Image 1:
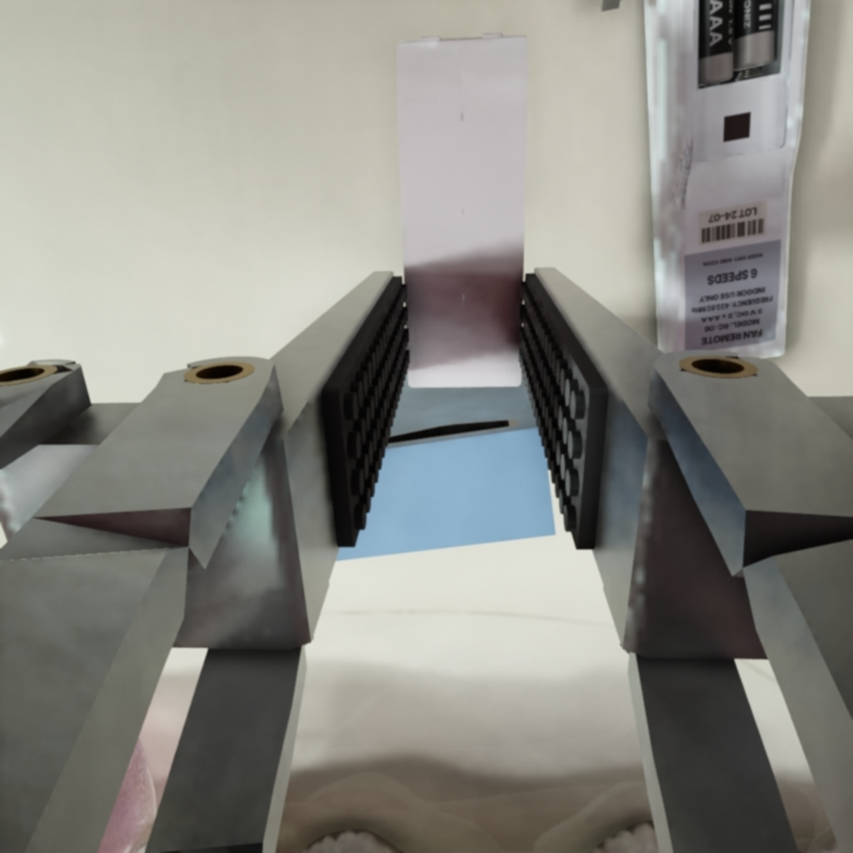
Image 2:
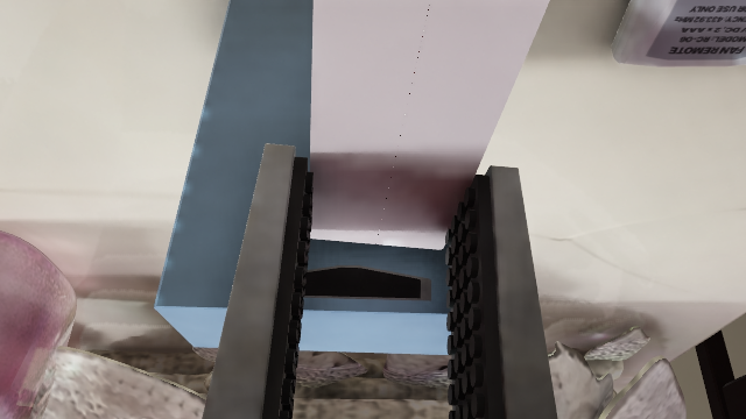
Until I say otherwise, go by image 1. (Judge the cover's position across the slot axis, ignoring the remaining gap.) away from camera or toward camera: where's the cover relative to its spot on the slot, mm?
away from camera, 4.9 mm
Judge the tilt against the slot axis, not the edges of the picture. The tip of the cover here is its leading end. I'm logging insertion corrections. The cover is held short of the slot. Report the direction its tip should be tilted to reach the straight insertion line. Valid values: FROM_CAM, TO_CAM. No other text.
FROM_CAM
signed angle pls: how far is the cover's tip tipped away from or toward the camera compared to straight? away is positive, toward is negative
-4°
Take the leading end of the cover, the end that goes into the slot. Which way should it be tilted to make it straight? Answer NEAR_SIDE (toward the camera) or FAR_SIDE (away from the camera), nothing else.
FAR_SIDE
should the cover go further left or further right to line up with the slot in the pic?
further left
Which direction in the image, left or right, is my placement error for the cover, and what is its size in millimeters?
Right, 5.7 mm
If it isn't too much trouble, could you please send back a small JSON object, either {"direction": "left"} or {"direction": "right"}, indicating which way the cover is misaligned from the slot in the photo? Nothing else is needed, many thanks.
{"direction": "right"}
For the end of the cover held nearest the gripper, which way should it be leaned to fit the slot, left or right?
left
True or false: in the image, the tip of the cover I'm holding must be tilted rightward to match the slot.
True
